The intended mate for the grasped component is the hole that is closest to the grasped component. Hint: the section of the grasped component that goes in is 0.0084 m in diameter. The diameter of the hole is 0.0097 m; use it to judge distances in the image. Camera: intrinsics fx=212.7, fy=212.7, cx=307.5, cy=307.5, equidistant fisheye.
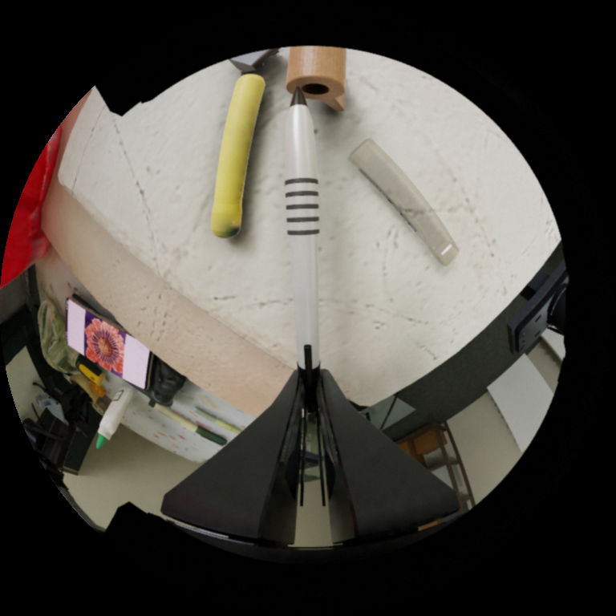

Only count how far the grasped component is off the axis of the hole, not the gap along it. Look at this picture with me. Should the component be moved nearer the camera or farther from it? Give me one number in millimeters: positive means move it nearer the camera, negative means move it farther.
-5 mm
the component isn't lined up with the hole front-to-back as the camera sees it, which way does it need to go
back, away from the camera
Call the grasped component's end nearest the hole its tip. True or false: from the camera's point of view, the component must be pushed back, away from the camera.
True
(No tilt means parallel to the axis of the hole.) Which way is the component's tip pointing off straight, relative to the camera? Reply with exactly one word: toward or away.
away
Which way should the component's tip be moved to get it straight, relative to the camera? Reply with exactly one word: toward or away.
toward
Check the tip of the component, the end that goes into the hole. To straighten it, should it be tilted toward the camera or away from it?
Toward the camera
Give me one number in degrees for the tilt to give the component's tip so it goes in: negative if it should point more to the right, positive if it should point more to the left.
-5°
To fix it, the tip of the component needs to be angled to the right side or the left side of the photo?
It needs to be angled to the right side.
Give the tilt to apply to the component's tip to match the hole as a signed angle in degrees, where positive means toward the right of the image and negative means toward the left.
+5°
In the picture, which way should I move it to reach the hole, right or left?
right
